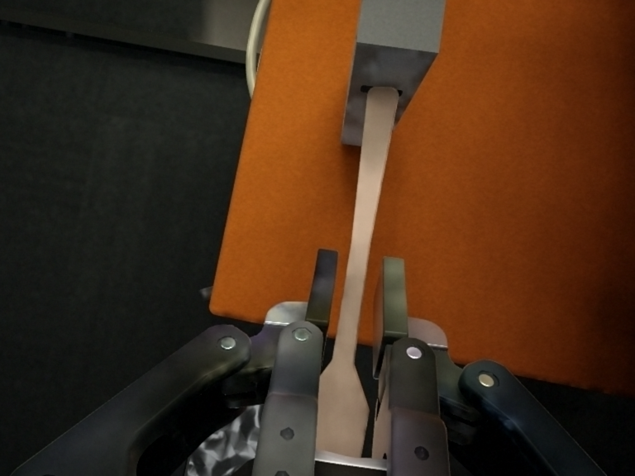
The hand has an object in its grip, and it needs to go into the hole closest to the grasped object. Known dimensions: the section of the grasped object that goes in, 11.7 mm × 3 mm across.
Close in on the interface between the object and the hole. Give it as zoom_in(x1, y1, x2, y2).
zoom_in(280, 20, 440, 180)
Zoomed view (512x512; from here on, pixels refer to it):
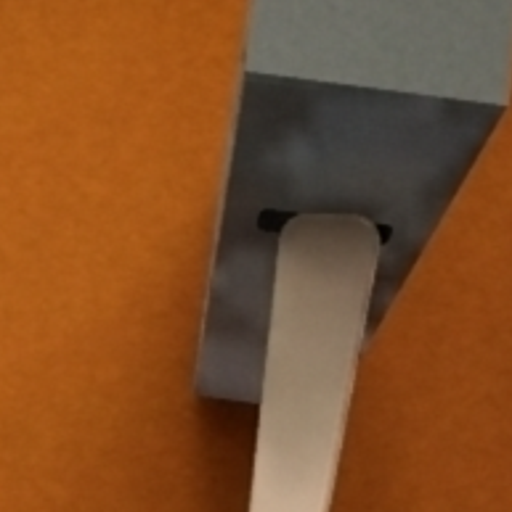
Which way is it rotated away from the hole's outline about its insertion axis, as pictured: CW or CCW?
CCW
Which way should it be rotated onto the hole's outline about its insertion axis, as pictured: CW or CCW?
CW
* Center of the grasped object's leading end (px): [333, 217]
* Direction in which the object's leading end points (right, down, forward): [0.15, -0.99, 0.05]
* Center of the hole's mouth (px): [323, 227]
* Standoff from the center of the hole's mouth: 0 mm
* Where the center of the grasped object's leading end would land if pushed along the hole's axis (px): [333, 214]
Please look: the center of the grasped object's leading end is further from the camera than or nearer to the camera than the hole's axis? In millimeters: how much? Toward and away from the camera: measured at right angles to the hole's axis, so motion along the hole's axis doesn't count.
Nearer, 4 mm
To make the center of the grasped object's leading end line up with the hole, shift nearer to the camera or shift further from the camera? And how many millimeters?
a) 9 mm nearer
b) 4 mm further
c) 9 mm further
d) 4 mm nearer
b
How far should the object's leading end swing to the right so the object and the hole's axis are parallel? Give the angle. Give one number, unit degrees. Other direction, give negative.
-1
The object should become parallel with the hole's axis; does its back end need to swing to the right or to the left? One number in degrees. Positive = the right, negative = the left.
1
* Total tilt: 2 deg
